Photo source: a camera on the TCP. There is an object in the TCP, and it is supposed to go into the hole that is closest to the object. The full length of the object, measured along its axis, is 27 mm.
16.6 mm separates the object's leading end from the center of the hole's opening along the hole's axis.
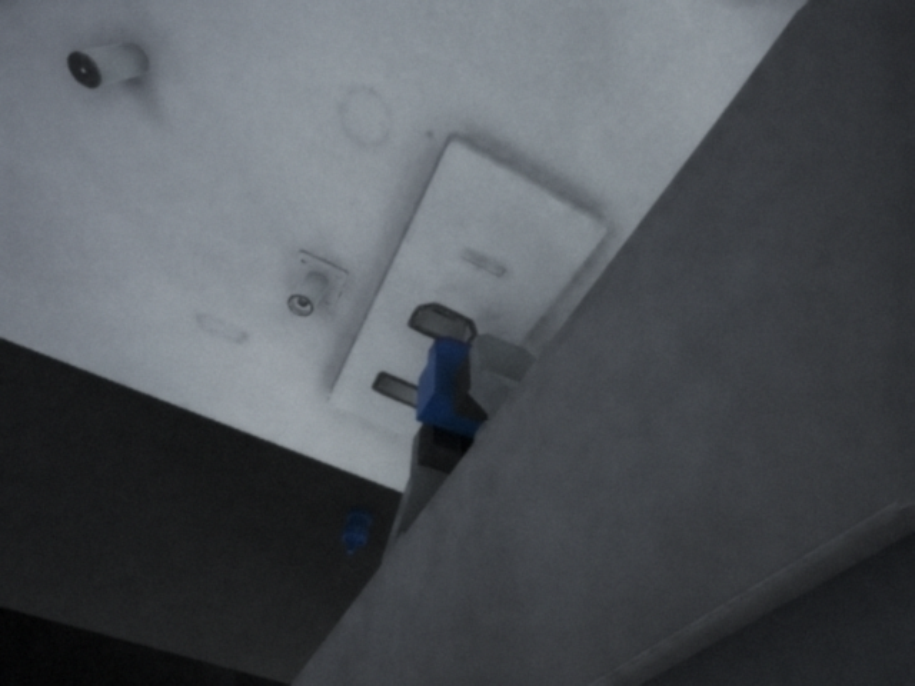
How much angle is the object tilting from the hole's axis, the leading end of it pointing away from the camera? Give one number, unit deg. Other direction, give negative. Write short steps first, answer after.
If it were straight, the object would be seen about 40° from end-on
It's seen about 41° from end-on
Its rear end leans 41 - 40 = 1° away from the camera, so its leading end points toward the camera
So: -1
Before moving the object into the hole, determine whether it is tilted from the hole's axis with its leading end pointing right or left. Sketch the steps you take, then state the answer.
Leading end at [460, 351]
20 mm back along its center line: [460, 399]
If it were straight, that would be at [452, 397]
The difference has a component of 9.2 px right
At about 3.65 px/mm, that's 9.2 / 3.65 = 2.5 mm
Its rear end leans asin(2.5 / 20) = 7° that way, so its leading end points left
So: left
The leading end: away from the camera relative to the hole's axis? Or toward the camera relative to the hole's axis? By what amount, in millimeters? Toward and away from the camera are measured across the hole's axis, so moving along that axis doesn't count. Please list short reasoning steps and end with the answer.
Leading end at [460, 351], hole at [445, 326]
Gap along the axis ≈ 16.6 mm
Pushed straight in, it lands at [465, 320]
Its miss has a component of 9.8 px toward the camera
Scale that way ≈ 2.39 px/mm
Offset = 9.8 / 2.39 = 4.1 mm
So: 4.1 mm toward
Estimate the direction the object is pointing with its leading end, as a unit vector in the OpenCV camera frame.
[-0.01, -0.65, 0.76]
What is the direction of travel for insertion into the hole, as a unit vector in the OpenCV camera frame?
[0.12, -0.61, 0.78]
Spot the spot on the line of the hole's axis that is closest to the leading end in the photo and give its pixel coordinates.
[438, 357]
